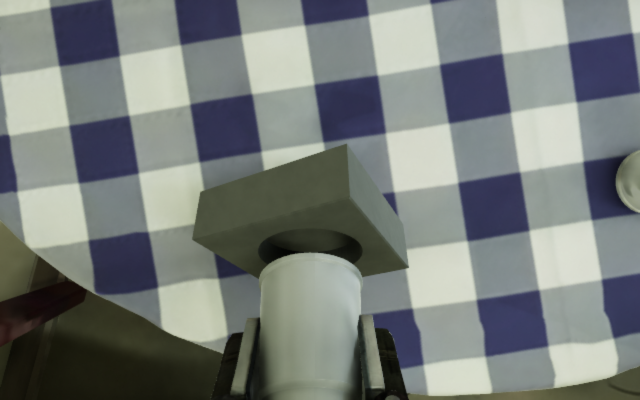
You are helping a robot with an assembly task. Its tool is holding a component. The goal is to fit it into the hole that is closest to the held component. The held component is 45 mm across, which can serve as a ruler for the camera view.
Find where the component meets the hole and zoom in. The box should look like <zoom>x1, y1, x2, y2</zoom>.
<zoom>140, 80, 460, 400</zoom>
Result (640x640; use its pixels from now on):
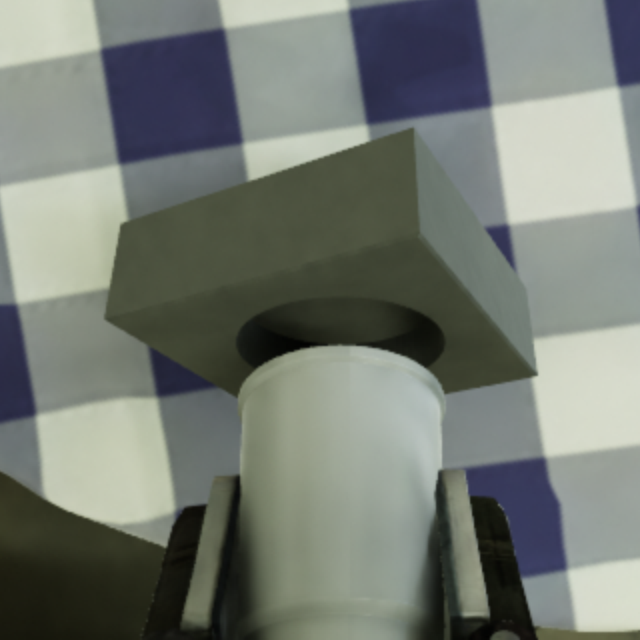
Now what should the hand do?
Tilt the component's rear end 10 deg away from the viewer, pivoting on its leading end. Shift the component 3.0 mm away from the viewer. Then guide it straight in.
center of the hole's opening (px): (340, 346)
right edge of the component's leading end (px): (444, 403)
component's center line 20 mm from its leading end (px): (341, 489)
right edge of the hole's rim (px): (444, 346)
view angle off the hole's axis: 65 deg
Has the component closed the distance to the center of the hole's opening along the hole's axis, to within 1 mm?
no
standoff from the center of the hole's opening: 15.1 mm
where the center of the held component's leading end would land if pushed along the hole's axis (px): (341, 341)
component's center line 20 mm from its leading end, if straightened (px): (341, 495)
